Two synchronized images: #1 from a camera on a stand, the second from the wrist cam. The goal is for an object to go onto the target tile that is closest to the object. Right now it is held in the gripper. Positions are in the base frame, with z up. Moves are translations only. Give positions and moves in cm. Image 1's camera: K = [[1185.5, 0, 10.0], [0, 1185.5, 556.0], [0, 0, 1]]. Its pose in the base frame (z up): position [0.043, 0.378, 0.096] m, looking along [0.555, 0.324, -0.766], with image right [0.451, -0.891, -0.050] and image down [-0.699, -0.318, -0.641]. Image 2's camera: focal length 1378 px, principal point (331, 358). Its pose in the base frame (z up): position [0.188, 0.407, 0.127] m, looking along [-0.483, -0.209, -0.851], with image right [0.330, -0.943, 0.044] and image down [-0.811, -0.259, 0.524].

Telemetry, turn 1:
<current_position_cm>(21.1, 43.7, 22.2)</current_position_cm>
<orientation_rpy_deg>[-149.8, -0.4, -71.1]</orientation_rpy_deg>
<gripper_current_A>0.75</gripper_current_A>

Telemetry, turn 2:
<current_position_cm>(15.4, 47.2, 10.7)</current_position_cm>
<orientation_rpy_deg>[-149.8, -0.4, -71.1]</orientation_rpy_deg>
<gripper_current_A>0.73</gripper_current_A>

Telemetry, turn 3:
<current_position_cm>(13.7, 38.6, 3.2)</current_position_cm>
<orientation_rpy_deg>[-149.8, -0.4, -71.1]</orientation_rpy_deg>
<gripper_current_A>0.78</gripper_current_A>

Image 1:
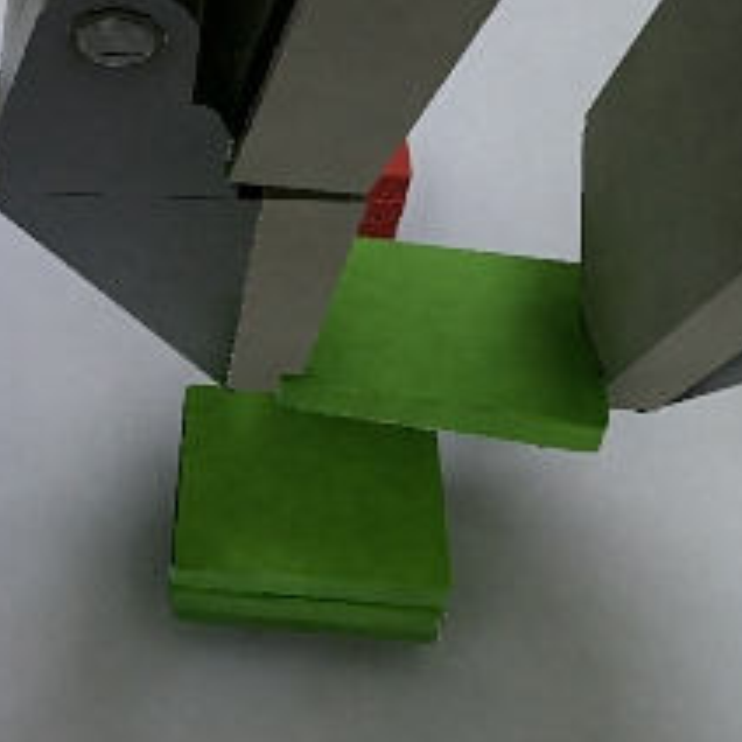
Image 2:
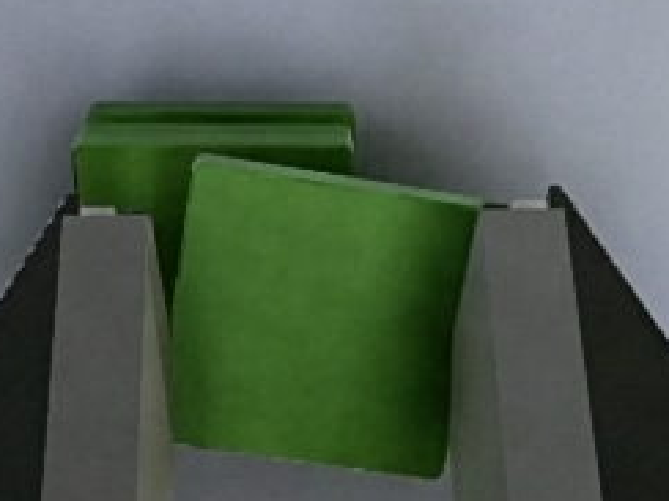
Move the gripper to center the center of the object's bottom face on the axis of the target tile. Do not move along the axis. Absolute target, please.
(13.1, 39.4, 3.2)

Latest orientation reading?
[-149.8, -0.4, -71.1]

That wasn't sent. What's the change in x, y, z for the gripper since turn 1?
(-7.4, -5.1, -19.0)
